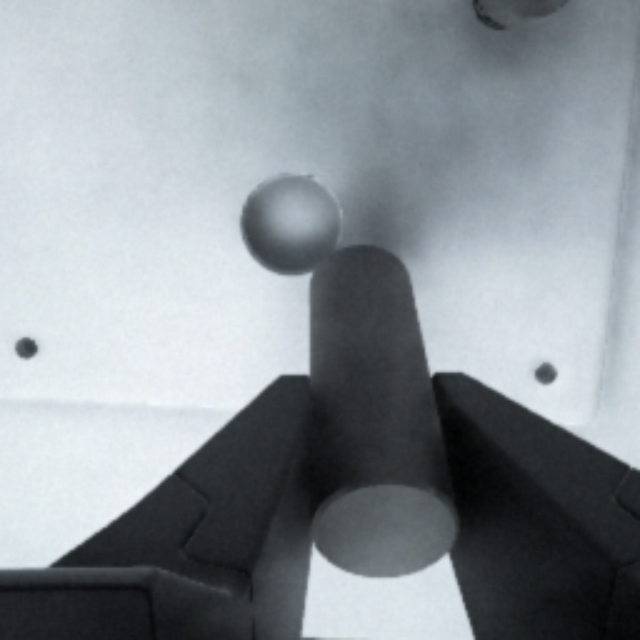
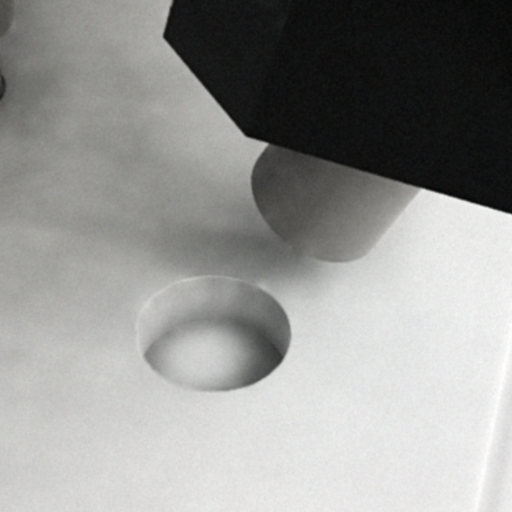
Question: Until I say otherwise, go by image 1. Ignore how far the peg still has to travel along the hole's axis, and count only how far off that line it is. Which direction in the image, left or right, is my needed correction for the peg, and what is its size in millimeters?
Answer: Left, 10.8 mm
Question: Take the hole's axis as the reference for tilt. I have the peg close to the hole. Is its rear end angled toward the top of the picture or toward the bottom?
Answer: Bottom
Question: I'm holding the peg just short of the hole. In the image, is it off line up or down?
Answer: down
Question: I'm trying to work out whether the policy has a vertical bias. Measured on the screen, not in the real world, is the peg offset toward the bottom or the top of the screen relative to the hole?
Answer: Bottom
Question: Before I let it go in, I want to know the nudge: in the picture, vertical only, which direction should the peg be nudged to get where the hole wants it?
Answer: Up
